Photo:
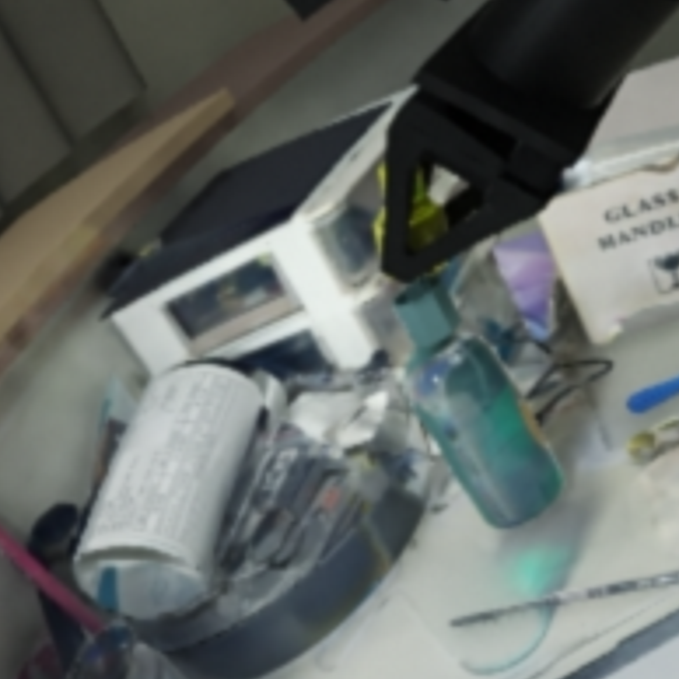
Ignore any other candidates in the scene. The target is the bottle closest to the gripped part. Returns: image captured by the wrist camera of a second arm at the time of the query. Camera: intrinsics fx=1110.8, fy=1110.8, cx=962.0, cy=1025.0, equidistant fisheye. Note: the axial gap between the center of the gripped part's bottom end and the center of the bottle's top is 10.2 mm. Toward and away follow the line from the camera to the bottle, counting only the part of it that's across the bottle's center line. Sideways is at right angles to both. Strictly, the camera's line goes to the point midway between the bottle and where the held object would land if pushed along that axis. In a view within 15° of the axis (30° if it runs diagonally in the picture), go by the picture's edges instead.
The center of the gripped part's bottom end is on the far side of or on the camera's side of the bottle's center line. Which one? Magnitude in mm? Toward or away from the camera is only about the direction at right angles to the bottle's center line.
Unclear from this view: somewhere between 2.0 mm to the camera's side and 17.0 mm to the far side. I'd look again from closer, or from another side.

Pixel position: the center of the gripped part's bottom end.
(418, 265)

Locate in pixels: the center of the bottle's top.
(416, 291)

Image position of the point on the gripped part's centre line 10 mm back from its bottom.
(414, 244)

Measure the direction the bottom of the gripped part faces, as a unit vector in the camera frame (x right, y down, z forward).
[-0.14, 0.38, 0.91]

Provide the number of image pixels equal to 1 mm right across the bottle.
2.5

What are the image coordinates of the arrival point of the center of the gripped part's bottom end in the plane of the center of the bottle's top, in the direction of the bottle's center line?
(428, 284)

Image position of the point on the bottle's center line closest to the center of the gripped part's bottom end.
(406, 272)

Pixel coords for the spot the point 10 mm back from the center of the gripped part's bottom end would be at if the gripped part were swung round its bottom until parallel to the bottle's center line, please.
(408, 246)
